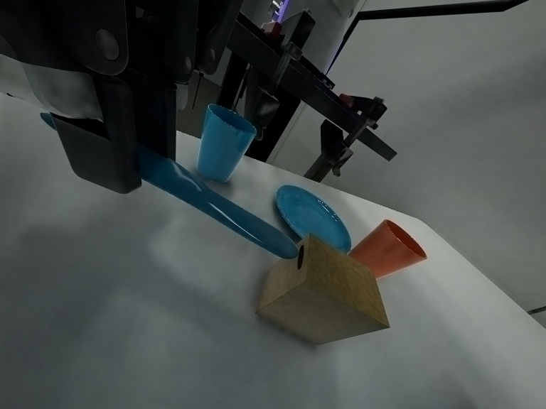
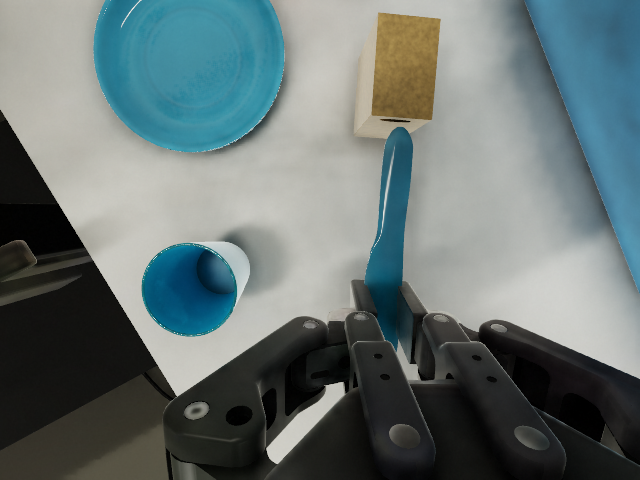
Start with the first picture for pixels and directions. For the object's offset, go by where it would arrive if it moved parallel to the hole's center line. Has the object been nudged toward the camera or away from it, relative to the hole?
Toward it
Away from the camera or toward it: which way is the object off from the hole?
toward
